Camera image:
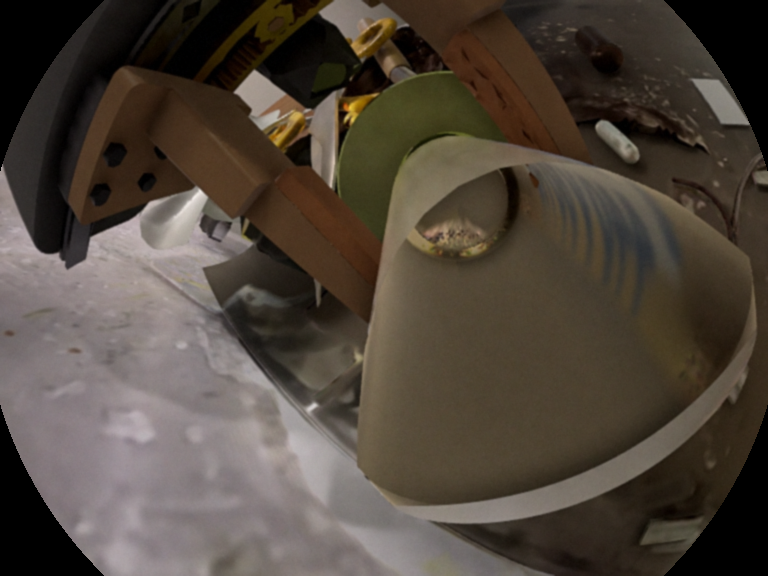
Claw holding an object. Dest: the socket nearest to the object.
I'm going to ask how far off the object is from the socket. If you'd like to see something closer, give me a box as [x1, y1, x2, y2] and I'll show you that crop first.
[300, 70, 590, 360]
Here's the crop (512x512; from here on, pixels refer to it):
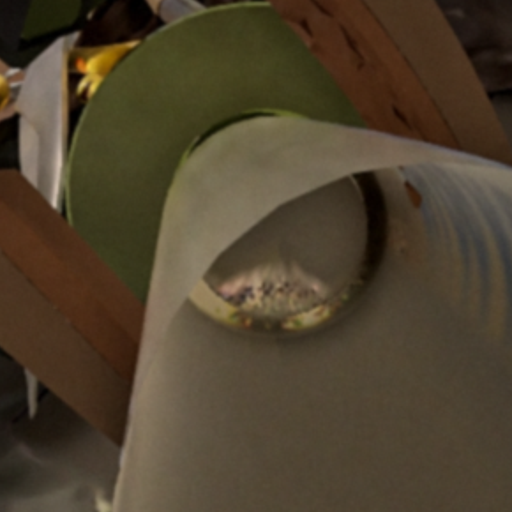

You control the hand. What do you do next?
Tilt the object's back end 3 degrees left, pivoting on its leading end. Then push it straight in.

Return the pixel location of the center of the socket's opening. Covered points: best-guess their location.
(269, 206)

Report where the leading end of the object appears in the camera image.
(277, 229)

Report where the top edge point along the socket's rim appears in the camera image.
(274, 108)

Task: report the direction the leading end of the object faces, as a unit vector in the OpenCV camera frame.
[0.09, -0.54, 0.84]

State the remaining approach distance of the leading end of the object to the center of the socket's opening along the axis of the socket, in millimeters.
Unclear when looking along the axis: about 8 to 19 mm. A look from the side would help.

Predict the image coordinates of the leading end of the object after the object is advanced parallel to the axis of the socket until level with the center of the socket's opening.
(266, 207)

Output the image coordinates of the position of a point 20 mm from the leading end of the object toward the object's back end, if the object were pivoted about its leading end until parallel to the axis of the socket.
(300, 277)

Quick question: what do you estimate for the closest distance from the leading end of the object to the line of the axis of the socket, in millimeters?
0
